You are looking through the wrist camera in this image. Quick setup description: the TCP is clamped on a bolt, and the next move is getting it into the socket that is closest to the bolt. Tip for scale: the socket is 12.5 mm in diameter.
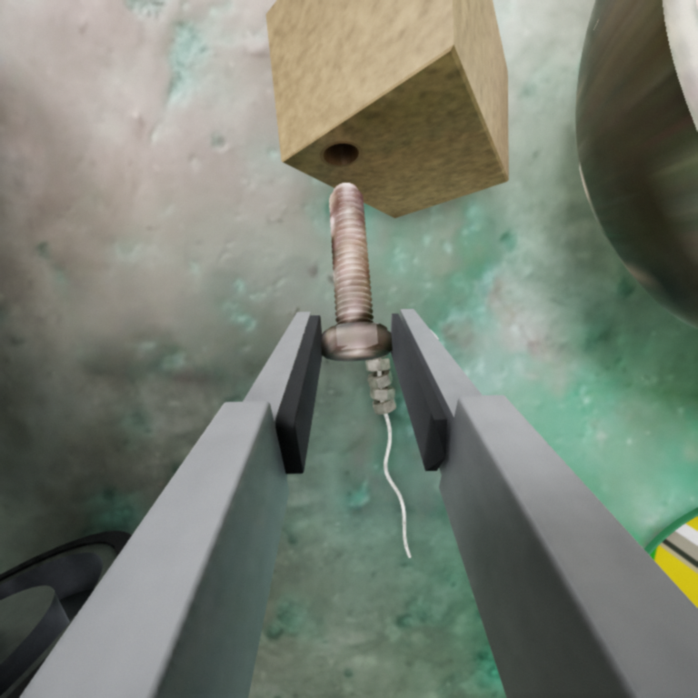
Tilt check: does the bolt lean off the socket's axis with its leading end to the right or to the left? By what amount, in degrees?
0°
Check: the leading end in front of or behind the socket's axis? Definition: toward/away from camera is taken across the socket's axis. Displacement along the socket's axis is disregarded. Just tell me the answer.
In front
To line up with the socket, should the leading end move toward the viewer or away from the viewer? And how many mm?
Away, 3.5 mm
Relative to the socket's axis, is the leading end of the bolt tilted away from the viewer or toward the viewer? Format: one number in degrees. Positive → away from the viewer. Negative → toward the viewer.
20
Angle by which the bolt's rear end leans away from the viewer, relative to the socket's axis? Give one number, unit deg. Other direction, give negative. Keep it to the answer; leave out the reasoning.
-20
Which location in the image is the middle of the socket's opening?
(341, 155)
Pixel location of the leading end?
(345, 193)
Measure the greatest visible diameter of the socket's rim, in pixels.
36 px
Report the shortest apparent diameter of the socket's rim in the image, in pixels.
22 px
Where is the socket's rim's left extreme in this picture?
(323, 156)
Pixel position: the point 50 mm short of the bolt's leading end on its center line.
(355, 332)
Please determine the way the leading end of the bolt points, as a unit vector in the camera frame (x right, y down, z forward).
[-0.06, -0.97, 0.22]
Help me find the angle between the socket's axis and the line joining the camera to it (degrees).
61°
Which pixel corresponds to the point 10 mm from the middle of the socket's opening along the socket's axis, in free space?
(343, 185)
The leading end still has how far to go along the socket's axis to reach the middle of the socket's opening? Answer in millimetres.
14.3 mm
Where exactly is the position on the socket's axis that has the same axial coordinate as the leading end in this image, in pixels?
(344, 198)
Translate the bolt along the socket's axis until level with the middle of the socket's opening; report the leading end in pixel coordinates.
(342, 148)
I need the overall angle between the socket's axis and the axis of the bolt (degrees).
20°
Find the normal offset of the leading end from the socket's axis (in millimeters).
3.5 mm
